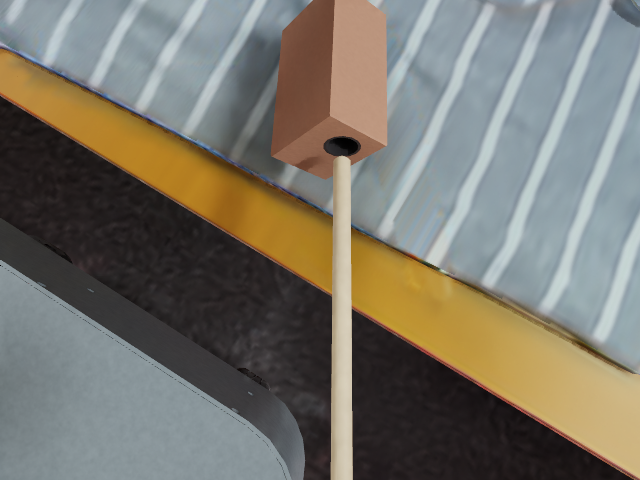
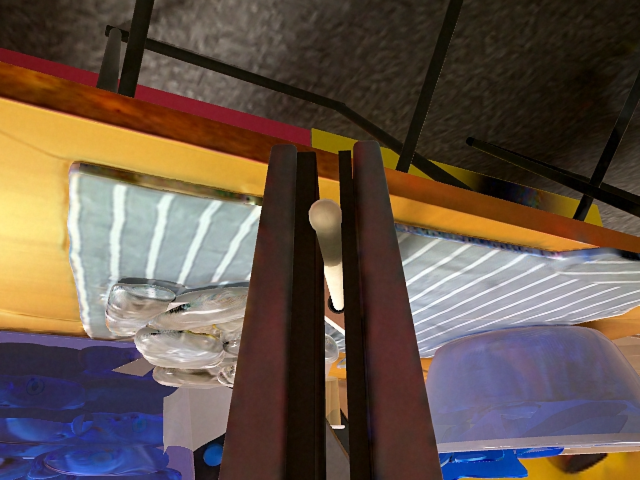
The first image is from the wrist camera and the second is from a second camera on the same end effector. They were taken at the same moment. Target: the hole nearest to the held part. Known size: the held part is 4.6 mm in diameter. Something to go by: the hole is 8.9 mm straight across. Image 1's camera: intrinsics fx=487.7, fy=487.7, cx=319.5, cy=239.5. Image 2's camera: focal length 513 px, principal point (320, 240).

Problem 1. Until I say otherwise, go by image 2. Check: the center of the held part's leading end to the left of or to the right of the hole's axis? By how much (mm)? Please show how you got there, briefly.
Leading end at (338, 305), hole at (338, 302)
Gap along the axis ≈ 4.6 mm
Pushed straight in, it lands at (338, 306)
Its miss has a component of 0.1 px to the right
Scale that way ≈ 2.14 px/mm
Offset = 0.1 / 2.14 = 0.0 mm
Answer: 0.0 mm
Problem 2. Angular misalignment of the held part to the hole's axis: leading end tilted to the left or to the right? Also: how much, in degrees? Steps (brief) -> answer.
Leading end at (338, 305)
50 mm back along its center line: (337, 295)
If it were straight, that would be at (340, 293)
The difference has a component of 3.6 px to the left
At about 2.75 px/mm, that's 3.6 / 2.75 = 1.3 mm
Its rear end leans asin(1.3 / 50) = 1° that way, so its leading end points to the right
Answer: 1° right
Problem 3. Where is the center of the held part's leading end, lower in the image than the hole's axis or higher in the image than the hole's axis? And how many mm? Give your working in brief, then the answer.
Leading end at (338, 305), hole at (338, 302)
Gap along the axis ≈ 4.6 mm
Pushed straight in, it lands at (338, 306)
Its miss has a component of 3.4 px toward the bottom of the picture
Scale that way ≈ 2.14 px/mm
Offset = 3.4 / 2.14 = 1.6 mm
Answer: 1.6 mm lower
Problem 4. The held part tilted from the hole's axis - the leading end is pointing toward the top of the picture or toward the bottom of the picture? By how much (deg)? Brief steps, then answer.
Leading end at (338, 305)
50 mm back along its center line: (337, 295)
If it were straight, that would be at (340, 293)
The difference has a component of 1.6 px toward the bottom of the picture
At about 2.75 px/mm, that's 1.6 / 2.75 = 0.6 mm
Its rear end leans asin(0.6 / 50) = 1° that way, so its leading end points toward the top of the picture
Answer: 1° up
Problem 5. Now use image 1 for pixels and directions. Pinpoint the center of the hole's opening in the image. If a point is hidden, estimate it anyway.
(342, 146)
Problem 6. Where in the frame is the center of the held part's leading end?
(341, 158)
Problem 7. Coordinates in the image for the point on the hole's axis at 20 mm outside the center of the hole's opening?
(339, 213)
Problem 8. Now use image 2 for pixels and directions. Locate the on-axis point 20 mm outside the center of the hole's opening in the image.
(339, 298)
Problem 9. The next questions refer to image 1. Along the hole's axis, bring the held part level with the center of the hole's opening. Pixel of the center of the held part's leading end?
(342, 143)
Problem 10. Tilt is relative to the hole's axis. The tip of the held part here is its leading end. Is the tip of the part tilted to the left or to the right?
The tip is tilted to the left.
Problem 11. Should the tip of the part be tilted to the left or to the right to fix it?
The tip should be tilted to the right.
